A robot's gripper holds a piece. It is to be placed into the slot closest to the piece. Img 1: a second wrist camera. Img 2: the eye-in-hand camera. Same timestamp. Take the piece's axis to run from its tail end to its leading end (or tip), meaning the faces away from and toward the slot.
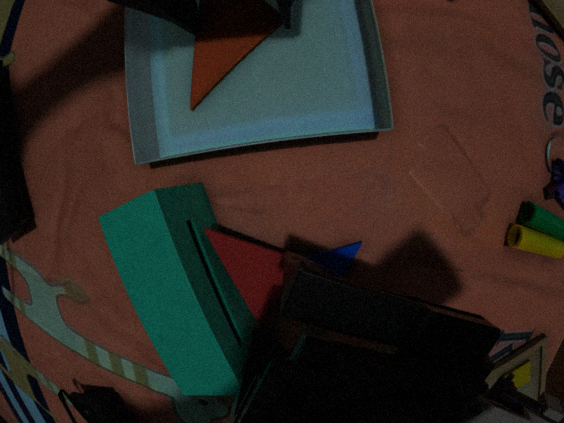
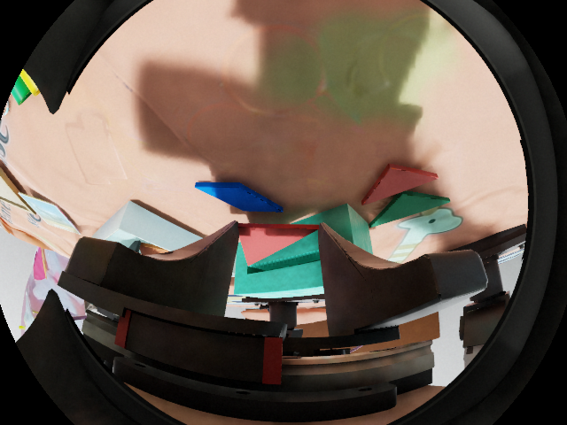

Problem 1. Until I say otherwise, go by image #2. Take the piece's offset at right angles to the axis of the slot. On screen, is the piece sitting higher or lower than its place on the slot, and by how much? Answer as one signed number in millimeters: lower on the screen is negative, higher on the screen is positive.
+11.9 mm
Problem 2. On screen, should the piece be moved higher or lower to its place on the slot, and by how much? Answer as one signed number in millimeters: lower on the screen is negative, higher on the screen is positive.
-11.9 mm
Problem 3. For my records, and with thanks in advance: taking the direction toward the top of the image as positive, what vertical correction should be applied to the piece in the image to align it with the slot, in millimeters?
-11.9 mm
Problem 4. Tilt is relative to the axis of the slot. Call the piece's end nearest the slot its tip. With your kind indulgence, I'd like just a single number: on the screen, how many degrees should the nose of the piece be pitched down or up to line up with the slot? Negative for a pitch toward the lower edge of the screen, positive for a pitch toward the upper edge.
+8°
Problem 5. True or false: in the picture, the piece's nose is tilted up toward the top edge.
False
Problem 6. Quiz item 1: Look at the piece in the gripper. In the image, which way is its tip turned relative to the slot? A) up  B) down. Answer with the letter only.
B
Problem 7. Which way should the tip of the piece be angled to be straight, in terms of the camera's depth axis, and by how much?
Away from the camera, 10°
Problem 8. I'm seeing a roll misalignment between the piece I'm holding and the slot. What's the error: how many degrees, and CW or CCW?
9° CCW
